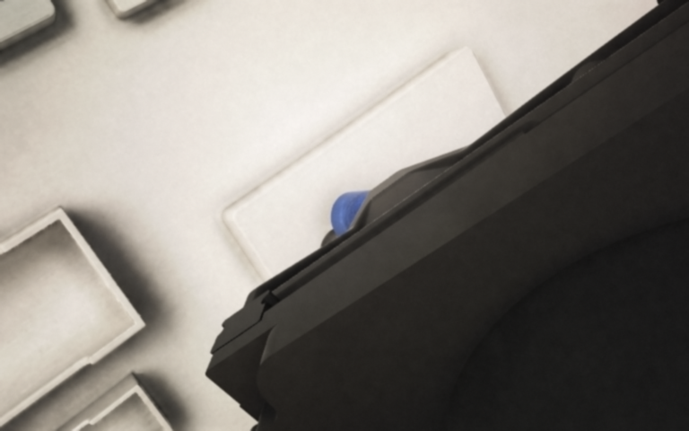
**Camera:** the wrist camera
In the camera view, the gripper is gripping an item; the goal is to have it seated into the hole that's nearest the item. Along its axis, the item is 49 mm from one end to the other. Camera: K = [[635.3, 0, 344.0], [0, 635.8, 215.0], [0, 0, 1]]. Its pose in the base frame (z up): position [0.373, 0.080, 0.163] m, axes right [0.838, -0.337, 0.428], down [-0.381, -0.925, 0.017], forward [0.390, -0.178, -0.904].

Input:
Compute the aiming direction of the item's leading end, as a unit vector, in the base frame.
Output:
[-0.01, -0.02, -1.00]
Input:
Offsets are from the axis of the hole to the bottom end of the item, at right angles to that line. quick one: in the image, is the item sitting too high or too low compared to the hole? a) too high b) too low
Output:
a
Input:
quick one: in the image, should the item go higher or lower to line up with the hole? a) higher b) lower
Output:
b
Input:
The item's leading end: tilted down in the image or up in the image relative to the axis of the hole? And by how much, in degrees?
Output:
Down, 1°
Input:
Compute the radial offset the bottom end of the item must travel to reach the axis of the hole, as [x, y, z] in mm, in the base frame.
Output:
[-2.7, -11.1, 0.0]
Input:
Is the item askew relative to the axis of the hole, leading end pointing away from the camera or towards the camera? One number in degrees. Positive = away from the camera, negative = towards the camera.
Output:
0
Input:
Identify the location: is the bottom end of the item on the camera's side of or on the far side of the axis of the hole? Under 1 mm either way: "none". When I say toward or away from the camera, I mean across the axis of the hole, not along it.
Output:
Camera's side
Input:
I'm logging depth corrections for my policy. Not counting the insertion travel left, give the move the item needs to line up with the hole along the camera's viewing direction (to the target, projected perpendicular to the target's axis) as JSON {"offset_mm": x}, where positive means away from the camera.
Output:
{"offset_mm": 3.0}
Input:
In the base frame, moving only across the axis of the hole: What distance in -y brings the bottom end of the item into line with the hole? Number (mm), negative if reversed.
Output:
11.1
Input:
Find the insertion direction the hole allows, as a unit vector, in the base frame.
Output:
[0.00, 0.00, -1.00]
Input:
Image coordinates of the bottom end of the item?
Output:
(352, 217)
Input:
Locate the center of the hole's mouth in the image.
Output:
(343, 251)
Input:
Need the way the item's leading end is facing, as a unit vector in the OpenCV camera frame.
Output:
[-0.42, 0.01, 0.91]
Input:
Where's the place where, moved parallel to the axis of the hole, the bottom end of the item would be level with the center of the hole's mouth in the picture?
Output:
(339, 216)
